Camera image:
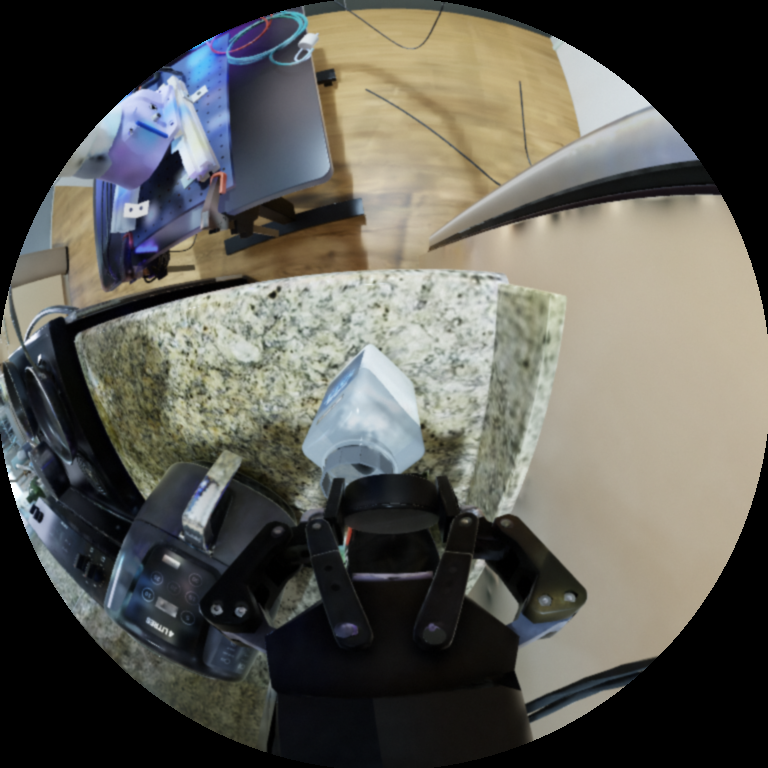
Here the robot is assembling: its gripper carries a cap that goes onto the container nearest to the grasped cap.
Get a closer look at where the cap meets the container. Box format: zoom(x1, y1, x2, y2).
zoom(270, 340, 510, 580)
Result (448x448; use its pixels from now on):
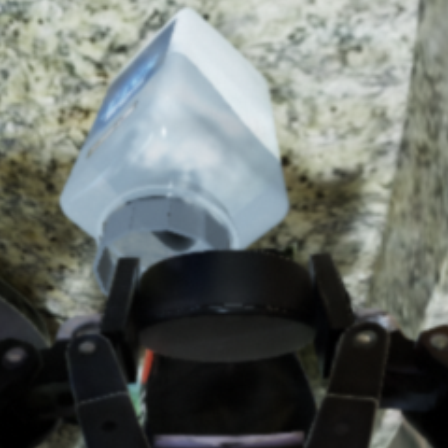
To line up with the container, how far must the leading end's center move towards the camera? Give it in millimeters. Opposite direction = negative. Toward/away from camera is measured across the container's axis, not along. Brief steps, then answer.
Leading end at [225, 286], container at [162, 278]
Gap along the axis ≈ 12.2 mm
Pushed straight on, it lands at [225, 259]
Its miss has a component of 22.8 px closer to the camera
Scale that way ≈ 1.96 px/mm
Offset = 22.8 / 1.96 = 11.6 mm
Answer: -11.6
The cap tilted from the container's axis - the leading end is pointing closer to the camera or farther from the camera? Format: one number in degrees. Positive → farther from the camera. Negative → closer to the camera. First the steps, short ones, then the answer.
Leading end at [225, 286]
10 mm back along its center line: [226, 315]
If it were straight, that would be at [225, 310]
The difference has a component of 6.6 px farther from the camera
At about 1.99 px/mm, that's 6.6 / 1.99 = 3.3 mm
Its rear end leans asin(3.3 / 10) = 19° that way, so its leading end points closer to the camera
Answer: -19
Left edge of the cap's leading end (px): [138, 283]
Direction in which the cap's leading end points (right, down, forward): [0.00, -0.70, 0.72]
